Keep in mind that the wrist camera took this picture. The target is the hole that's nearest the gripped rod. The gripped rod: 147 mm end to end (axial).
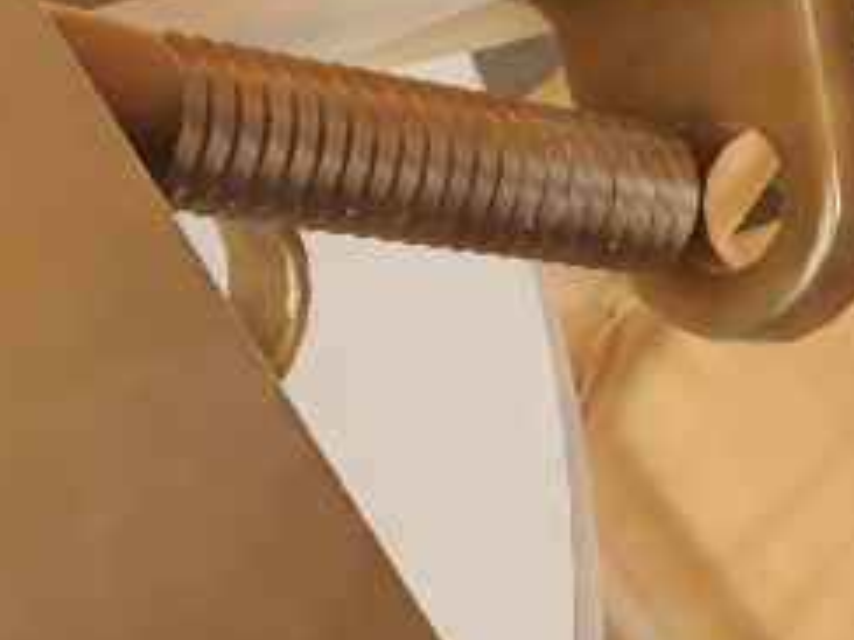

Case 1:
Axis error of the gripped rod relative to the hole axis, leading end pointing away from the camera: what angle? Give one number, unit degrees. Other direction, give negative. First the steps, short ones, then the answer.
If it were straight, the gripped rod would be seen about 38° from end-on
It's seen about 44° from end-on
Its rear end leans 44 - 38 = 6° further from the camera, so its leading end points nearer to the camera
So: -6

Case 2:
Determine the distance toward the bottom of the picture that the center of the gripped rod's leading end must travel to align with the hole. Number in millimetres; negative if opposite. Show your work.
Leading end at [654, 200], hole at [711, 195]
Gap along the axis ≈ 3.4 mm
Pushed straight in, it lands at [703, 208]
Its miss has a component of 13.5 px toward the bottom of the picture
Scale that way ≈ 23.35 px/mm
Offset = 13.5 / 23.35 = 0.6 mm
So: -0.6

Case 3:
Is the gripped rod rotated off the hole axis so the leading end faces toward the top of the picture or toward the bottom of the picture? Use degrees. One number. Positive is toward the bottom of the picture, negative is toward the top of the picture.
1

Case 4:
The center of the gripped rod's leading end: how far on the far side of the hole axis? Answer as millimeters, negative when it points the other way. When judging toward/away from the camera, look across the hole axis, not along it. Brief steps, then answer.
Leading end at [654, 200], hole at [711, 195]
Gap along the axis ≈ 3.4 mm
Pushed straight in, it lands at [703, 208]
Its miss has a component of 6.1 px further from the camera
Scale that way ≈ 19.33 px/mm
Offset = 6.1 / 19.33 = 0.3 mm
So: 0.3

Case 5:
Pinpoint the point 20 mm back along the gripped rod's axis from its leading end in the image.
[267, 136]

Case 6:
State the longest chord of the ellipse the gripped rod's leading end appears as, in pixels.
151 px

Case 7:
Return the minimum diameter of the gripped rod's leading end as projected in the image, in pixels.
110 px

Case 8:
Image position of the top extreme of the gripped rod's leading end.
[665, 125]

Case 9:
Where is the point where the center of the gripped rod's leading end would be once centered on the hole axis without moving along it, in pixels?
[662, 188]

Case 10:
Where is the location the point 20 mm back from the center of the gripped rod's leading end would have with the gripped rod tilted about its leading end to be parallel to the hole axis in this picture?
[307, 148]

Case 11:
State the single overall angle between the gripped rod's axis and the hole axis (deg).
7°
